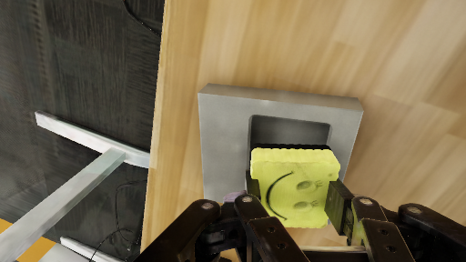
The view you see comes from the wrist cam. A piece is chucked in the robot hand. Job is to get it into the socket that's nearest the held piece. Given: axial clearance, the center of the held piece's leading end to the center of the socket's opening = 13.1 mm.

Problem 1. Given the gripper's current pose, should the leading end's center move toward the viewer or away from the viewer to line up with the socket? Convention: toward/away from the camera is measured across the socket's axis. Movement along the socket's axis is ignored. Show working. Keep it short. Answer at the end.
Leading end at (286,176), socket at (285,153)
Gap along the axis ≈ 13.1 mm
Pushed straight in, it lands at (287,165)
Its miss has a component of 11.1 px away from the viewer
Scale that way ≈ 1.16 px/mm
Offset = 11.1 / 1.16 = 9.6 mm
So: Toward
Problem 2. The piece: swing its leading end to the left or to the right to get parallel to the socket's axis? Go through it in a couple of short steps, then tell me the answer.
Leading end at (286,176)
20 mm back along its center line: (291,196)
If it were straight, that would be at (284,197)
The difference has a component of 7.7 px to the right
At about 1.71 px/mm, that's 7.7 / 1.71 = 4.5 mm
Its rear end leans asin(4.5 / 20) = 13° that way, so its leading end points to the left
So: Right
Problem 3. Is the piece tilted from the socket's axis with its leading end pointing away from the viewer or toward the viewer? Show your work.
Leading end at (286,176)
20 mm back along its center line: (291,196)
If it were straight, that would be at (284,197)
The difference has a component of 1.6 px toward the viewer
At about 1.25 px/mm, that's 1.6 / 1.25 = 1.3 mm
Its rear end leans asin(1.3 / 20) = 4° that way, so its leading end points away from the viewer
So: Away
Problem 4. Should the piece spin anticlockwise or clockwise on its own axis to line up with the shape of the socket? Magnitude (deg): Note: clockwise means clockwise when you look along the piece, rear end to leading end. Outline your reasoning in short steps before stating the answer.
Across its leading end, its midline runs from (248,175) to (324,177)
Matched to the socket, that would run from (248,175) to (324,178)
So it's rolled about 0°
So: 0°
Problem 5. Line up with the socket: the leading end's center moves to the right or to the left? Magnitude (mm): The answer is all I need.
Left, 2.9 mm
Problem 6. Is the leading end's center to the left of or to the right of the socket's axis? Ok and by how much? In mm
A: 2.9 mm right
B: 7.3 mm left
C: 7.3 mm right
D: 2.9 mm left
A
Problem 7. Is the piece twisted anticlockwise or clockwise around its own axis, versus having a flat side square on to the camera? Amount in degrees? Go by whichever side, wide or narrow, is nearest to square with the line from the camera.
Clockwise, 18°
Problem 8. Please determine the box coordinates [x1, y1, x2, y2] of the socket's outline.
[245, 113, 334, 190]
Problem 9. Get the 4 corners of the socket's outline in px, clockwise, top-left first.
(248,113), (334,124), (318,190), (245,177)
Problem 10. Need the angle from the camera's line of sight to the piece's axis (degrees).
37°
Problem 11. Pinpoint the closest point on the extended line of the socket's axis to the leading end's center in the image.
(283,164)
